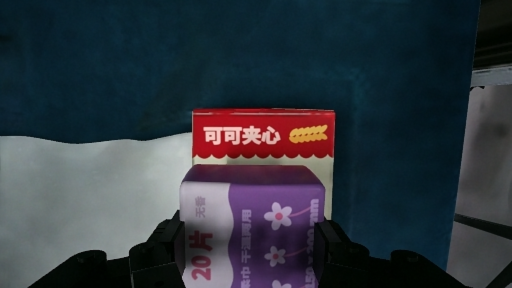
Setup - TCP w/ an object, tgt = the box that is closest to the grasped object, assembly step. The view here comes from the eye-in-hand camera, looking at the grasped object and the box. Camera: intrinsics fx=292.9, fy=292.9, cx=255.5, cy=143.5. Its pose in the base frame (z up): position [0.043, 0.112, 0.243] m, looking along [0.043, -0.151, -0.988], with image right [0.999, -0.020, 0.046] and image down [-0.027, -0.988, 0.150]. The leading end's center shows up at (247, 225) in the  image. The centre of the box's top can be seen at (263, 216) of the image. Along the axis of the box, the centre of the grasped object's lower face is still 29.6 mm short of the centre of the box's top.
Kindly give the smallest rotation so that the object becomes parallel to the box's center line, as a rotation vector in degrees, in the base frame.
[1, 1, 0]
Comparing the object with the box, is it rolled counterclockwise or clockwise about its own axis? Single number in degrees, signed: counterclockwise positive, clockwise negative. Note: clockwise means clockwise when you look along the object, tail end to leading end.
0
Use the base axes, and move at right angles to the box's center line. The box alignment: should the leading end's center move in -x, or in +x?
+x
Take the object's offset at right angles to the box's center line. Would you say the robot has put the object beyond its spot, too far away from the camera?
No
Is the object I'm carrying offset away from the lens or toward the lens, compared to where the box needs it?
It's offset toward the lens.
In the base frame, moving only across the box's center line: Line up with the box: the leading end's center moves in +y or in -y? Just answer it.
-y
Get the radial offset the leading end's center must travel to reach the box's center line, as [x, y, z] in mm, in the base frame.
[11.2, -7.5, 0.0]
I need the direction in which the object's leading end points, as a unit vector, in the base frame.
[0.02, -0.01, -1.00]
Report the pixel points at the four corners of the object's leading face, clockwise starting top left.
(189, 163), (307, 165), (302, 282), (191, 282)
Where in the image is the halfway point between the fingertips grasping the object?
(249, 229)
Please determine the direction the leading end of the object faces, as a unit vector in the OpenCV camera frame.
[-0.02, -0.14, 0.99]
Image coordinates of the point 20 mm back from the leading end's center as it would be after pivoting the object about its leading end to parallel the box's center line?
(248, 240)
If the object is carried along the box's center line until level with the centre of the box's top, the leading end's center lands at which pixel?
(247, 207)
